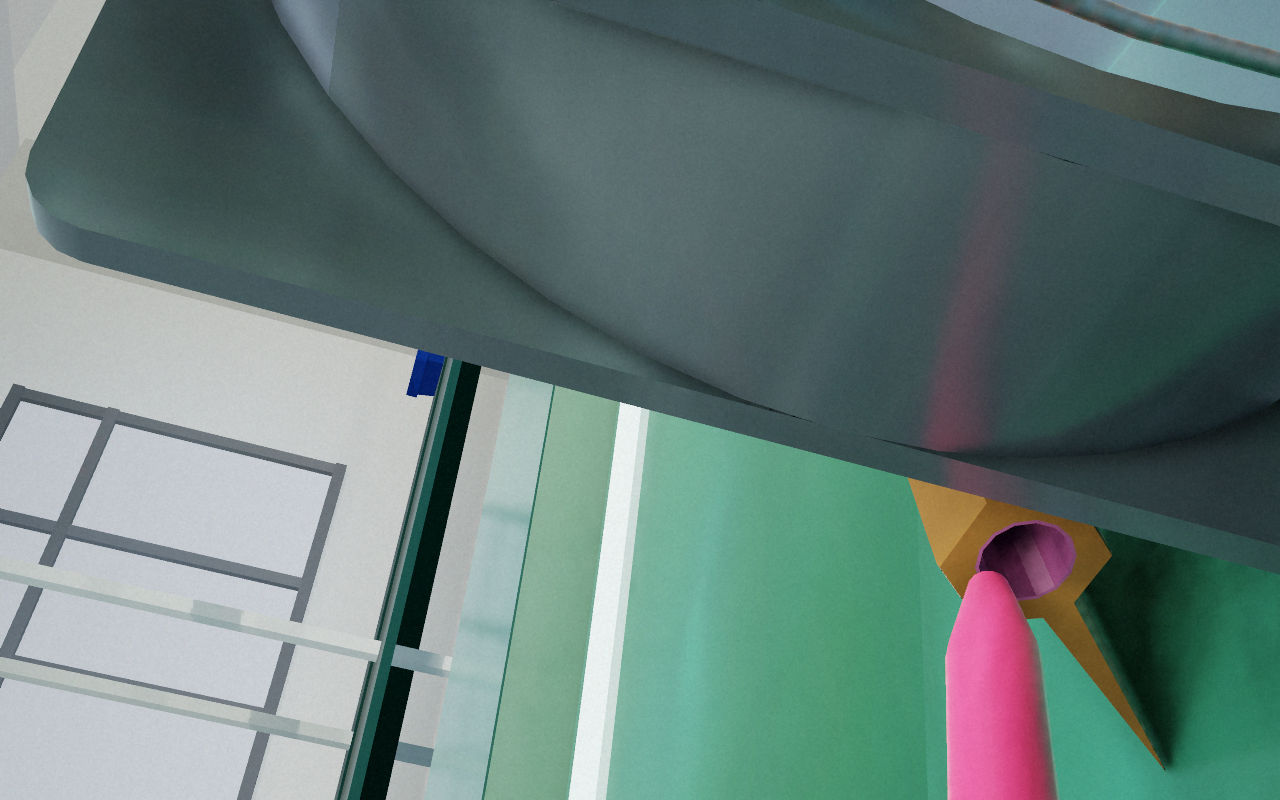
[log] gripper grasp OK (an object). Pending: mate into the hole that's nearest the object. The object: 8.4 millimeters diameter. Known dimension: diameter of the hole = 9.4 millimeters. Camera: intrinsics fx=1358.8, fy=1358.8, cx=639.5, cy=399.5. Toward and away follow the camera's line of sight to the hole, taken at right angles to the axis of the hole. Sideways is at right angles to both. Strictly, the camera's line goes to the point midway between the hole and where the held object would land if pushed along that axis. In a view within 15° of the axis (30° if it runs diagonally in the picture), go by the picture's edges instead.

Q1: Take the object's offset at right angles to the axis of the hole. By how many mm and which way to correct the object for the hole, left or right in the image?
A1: 4.3 mm right
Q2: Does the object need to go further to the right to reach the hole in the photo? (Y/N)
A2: Y
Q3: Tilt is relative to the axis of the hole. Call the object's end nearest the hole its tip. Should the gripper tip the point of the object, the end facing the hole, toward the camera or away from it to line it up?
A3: Toward the camera
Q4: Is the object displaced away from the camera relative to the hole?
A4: No
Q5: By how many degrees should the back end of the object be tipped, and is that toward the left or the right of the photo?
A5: 9°, toward the right.
